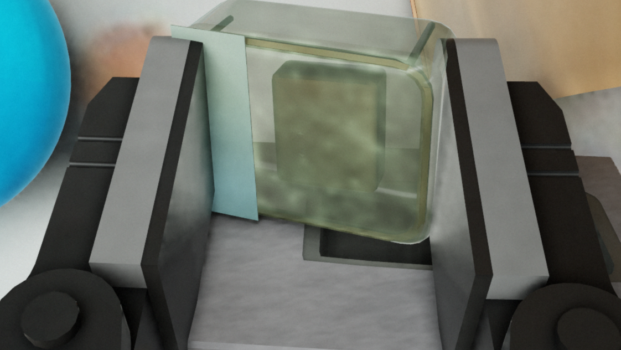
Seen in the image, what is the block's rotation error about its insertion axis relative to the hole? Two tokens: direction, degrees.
clockwise 16

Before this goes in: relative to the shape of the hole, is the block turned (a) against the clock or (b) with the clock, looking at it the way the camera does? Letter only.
b

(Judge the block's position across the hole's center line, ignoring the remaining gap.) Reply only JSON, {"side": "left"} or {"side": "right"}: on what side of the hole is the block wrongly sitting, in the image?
{"side": "left"}

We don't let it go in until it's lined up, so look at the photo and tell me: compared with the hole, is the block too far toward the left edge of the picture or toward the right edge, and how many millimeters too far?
Toward the left edge, 20.2 mm

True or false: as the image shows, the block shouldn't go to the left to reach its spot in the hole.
True

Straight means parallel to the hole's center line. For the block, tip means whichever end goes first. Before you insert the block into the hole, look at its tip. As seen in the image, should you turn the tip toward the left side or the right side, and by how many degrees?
The left side, 2 degrees

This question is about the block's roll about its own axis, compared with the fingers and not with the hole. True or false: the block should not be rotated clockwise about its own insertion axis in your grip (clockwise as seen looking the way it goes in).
True

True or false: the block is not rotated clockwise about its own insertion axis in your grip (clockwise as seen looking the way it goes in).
False

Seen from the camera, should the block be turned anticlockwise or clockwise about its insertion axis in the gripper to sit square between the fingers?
Anticlockwise
